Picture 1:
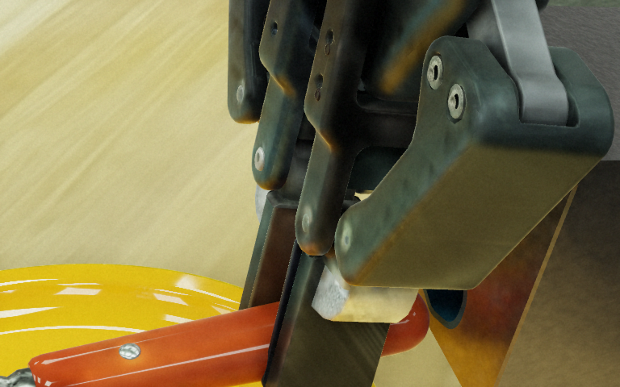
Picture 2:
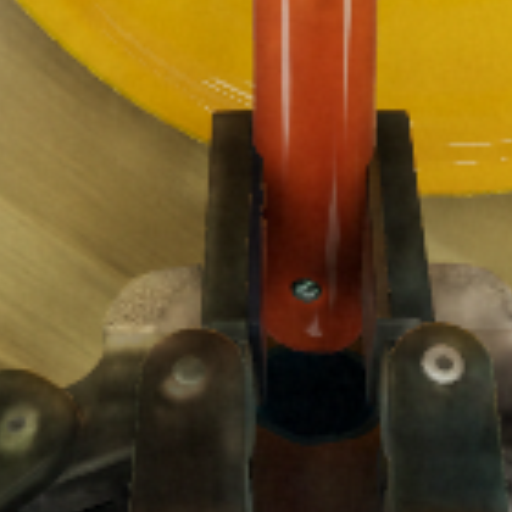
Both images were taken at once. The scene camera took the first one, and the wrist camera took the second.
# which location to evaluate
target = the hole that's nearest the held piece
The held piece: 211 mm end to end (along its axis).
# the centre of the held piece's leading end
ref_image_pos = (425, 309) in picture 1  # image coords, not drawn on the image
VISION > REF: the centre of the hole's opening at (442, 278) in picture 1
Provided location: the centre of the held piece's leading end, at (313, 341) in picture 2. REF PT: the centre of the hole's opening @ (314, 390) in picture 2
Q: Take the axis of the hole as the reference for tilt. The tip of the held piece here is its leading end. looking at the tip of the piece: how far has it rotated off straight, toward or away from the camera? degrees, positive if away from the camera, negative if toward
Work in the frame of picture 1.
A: -6.0°
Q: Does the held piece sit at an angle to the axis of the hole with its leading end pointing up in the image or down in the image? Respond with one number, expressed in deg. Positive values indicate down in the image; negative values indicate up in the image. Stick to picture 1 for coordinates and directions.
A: -7.9
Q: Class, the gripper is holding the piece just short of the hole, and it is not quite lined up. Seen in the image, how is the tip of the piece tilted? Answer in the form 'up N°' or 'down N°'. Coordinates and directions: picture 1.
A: up 7.9°
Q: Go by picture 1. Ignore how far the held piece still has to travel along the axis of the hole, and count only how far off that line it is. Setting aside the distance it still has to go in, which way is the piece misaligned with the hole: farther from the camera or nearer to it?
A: Farther
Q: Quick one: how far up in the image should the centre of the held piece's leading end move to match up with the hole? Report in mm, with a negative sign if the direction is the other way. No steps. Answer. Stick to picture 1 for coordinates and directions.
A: 6.5
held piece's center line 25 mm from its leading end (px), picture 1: (318, 331)
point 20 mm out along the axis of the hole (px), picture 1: (358, 283)
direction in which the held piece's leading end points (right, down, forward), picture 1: [0.94, -0.17, 0.30]
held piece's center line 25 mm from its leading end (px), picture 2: (313, 219)
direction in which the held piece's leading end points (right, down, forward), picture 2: [-0.02, 0.78, 0.62]
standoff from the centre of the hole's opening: 2.6 mm
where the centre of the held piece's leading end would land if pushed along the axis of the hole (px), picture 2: (313, 350)
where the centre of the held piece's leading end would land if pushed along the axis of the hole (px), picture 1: (435, 309)
